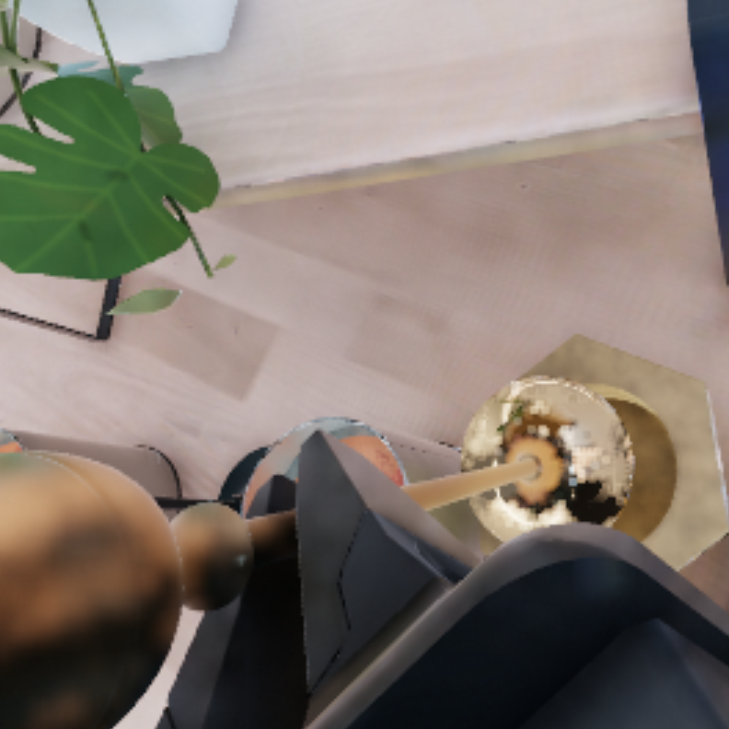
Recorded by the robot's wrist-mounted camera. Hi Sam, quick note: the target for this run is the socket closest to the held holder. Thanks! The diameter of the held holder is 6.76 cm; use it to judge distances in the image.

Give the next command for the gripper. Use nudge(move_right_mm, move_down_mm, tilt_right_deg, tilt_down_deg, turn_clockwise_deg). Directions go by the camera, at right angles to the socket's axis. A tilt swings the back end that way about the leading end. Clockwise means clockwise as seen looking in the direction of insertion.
nudge(14.4, 1.0, -5, -8, 0)
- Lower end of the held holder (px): (545, 463)
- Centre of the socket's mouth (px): (590, 467)
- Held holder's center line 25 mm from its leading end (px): (532, 466)
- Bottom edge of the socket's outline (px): (592, 557)
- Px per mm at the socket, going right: 2.4
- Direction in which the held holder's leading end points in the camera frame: [0.22, 0.15, 0.96]
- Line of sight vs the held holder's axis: 11 degrees
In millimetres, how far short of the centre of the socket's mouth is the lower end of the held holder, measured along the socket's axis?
Can't tell exactly from nearly end-on: about 0 to 20 mm. A look from the side would help.
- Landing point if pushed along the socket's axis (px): (555, 466)
